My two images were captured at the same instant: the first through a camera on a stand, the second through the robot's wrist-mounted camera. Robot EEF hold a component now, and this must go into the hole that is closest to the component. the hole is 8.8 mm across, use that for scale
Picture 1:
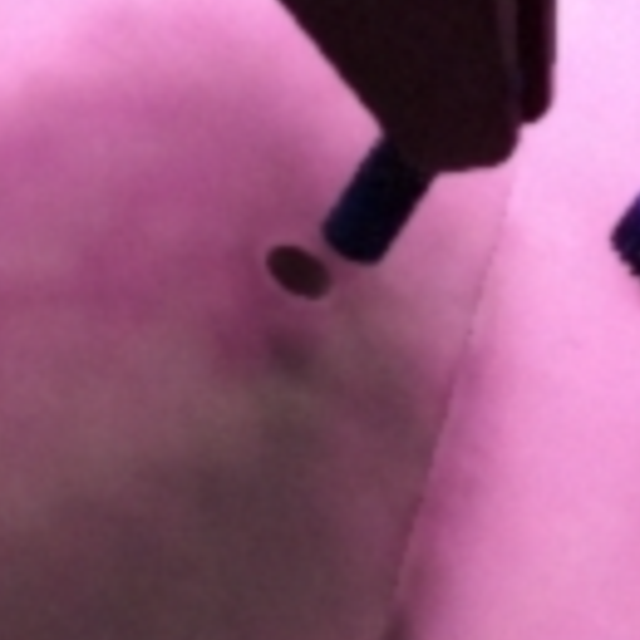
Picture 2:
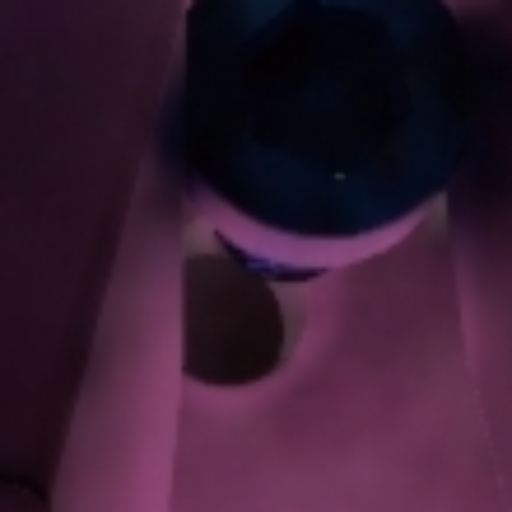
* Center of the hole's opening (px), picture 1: (300, 271)
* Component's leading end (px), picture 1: (352, 242)
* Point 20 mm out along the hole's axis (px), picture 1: (375, 146)
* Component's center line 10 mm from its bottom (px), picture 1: (394, 177)
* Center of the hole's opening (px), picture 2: (225, 300)
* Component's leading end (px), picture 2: (284, 203)
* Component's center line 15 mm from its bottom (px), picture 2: (302, 145)
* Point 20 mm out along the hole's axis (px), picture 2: (254, 248)
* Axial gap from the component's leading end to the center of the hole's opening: 9 mm
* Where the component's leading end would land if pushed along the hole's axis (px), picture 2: (269, 230)
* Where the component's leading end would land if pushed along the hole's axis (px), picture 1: (316, 299)
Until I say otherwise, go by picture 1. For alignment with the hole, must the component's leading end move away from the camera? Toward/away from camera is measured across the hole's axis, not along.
Yes
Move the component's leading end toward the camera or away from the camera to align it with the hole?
Away
